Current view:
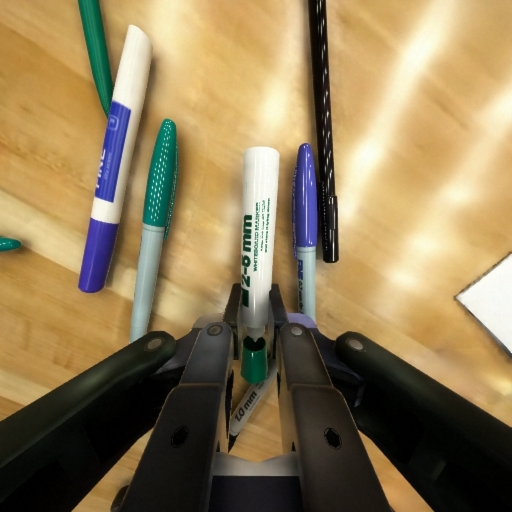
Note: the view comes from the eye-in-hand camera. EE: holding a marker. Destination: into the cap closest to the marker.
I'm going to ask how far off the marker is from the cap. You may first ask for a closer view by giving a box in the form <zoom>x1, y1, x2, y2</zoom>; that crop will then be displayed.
<zoom>210, 290, 310, 390</zoom>
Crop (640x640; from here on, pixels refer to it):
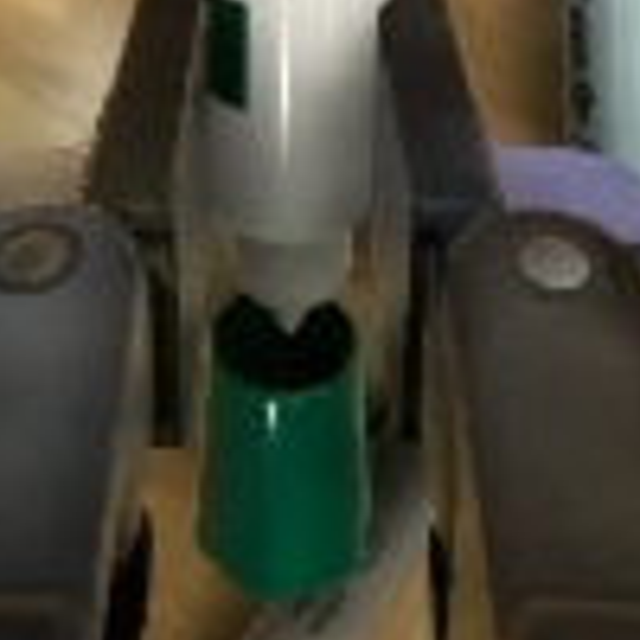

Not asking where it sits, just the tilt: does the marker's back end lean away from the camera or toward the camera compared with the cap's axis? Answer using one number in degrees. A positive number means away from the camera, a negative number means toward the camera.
0

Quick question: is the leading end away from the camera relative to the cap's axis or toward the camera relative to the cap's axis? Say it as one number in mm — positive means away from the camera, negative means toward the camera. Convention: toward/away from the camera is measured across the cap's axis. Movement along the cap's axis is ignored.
-2

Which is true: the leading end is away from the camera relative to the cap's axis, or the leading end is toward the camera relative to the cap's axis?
toward
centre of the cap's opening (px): (284, 337)
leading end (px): (288, 328)
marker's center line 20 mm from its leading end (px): (295, 149)
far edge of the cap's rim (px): (285, 288)
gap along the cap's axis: 3 mm
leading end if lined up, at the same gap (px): (284, 315)
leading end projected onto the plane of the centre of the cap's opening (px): (288, 350)
